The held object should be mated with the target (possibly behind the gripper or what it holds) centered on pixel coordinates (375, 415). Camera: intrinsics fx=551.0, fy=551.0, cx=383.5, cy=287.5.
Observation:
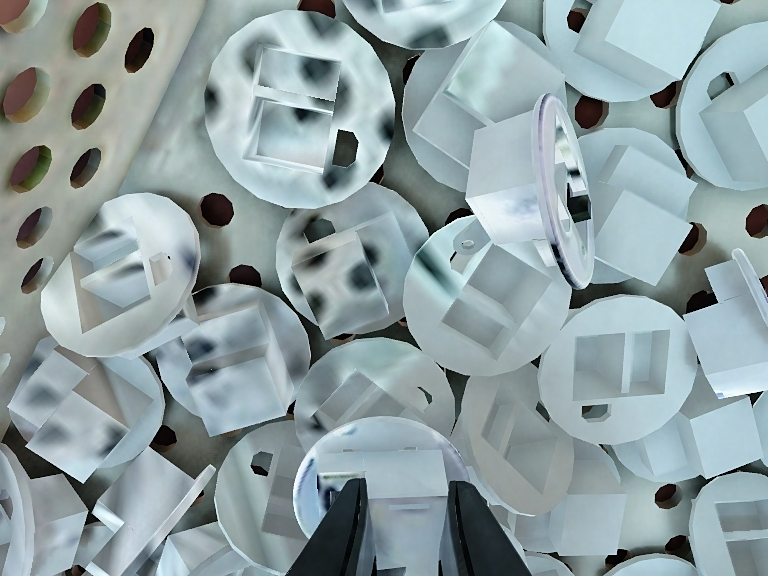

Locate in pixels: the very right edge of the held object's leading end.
(468, 482)
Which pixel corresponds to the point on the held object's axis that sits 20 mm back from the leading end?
(386, 569)
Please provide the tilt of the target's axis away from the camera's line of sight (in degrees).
29 degrees
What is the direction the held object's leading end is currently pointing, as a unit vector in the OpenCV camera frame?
[-0.03, -0.27, 0.96]
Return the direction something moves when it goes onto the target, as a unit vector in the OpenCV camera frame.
[-0.06, -0.27, 0.96]
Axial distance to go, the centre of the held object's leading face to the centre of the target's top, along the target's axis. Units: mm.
10.8 mm
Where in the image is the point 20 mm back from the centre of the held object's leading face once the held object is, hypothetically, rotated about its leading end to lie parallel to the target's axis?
(389, 569)
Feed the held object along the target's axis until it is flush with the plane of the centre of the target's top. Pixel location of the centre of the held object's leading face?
(379, 458)
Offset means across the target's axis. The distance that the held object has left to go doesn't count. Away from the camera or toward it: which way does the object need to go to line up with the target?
toward
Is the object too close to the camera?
No.
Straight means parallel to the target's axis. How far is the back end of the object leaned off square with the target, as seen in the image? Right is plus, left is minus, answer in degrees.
-2°
